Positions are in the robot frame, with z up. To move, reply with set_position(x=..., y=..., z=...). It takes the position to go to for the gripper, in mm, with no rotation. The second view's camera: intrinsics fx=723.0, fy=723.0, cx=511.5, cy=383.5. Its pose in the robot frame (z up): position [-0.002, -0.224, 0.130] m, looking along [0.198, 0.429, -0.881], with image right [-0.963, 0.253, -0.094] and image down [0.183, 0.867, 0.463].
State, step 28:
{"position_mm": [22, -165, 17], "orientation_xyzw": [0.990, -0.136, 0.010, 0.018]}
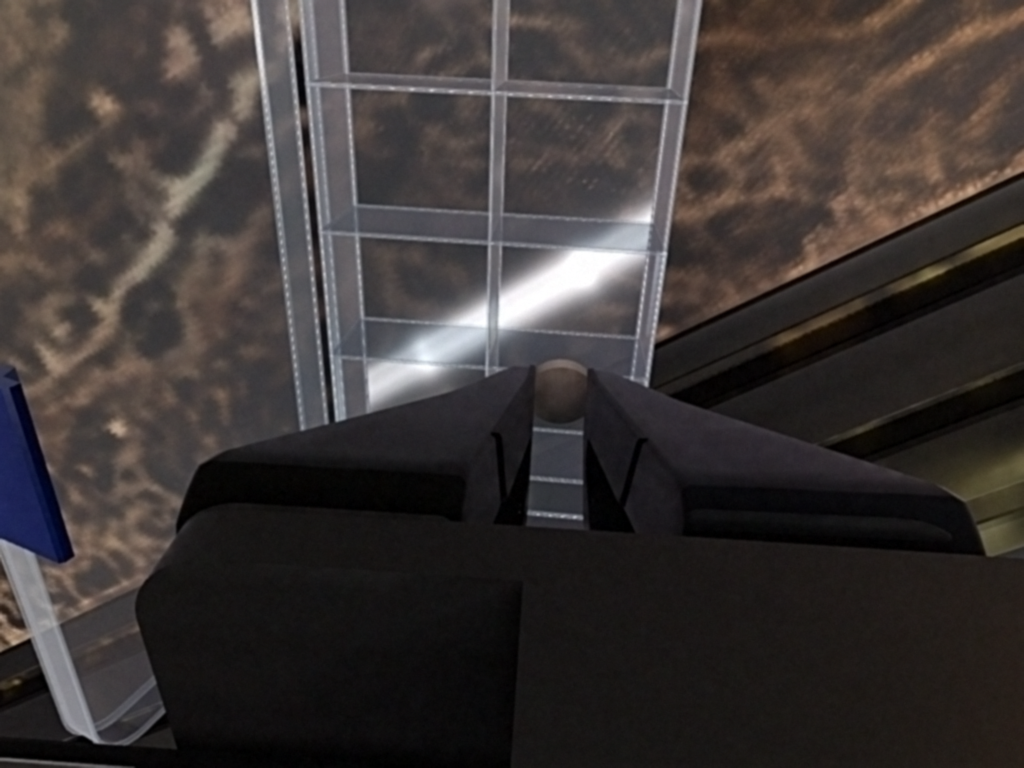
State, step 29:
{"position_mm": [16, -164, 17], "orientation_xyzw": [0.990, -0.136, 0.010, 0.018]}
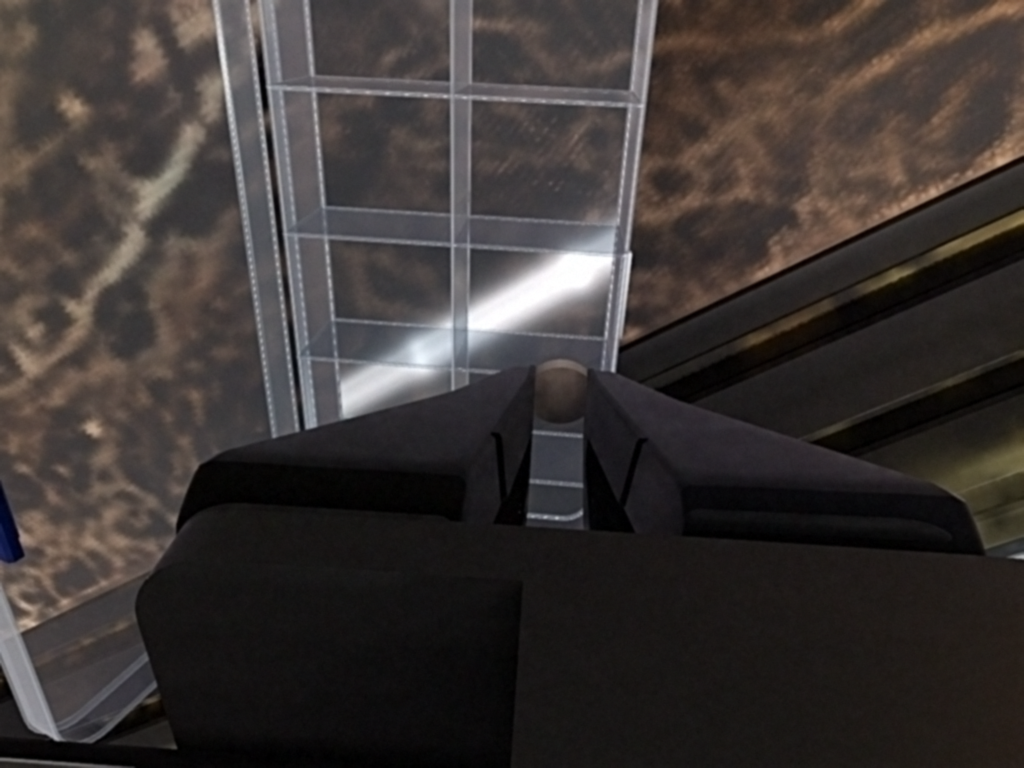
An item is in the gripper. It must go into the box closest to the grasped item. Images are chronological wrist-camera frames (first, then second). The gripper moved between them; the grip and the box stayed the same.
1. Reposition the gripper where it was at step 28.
set_position(x=22, y=-165, z=17)
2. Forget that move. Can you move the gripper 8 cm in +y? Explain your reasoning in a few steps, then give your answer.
Now at [16, -164, 17]
Move by [0, 80, 0]
x: 16 + 0 = 16
y: -164 + 80 = -84
z: 17 + 0 = 17
=> set_position(x=16, y=-84, z=17)
